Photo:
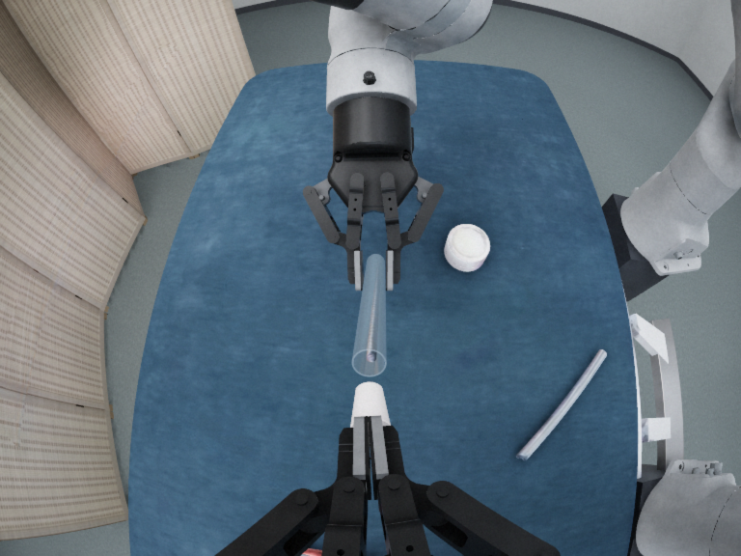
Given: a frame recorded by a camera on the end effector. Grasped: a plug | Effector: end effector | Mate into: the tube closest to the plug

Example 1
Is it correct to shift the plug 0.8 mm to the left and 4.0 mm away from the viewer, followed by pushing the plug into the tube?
Not yet. That move goes the wrong way. Tilt the plug's back end 4° to the left and 14° toward the viewer, pivoting on its leading end. Shift the plug 0.8 mm to the left and 4.0 mm toward the viewer. Then push it straight in.
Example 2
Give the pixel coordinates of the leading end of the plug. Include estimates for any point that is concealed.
(369, 389)
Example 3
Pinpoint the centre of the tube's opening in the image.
(369, 363)
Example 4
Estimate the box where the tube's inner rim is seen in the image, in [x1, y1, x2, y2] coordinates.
[353, 351, 384, 375]
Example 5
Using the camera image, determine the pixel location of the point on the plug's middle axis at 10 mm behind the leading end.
(369, 403)
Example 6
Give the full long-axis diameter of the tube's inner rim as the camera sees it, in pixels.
30 px
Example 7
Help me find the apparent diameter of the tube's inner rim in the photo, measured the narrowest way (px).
25 px
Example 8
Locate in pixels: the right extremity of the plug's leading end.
(382, 389)
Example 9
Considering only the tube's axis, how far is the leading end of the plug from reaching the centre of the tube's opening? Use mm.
19.2 mm
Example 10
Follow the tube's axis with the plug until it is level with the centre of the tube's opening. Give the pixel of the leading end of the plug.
(370, 369)
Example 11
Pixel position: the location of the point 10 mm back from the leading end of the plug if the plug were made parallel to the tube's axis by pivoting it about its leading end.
(368, 400)
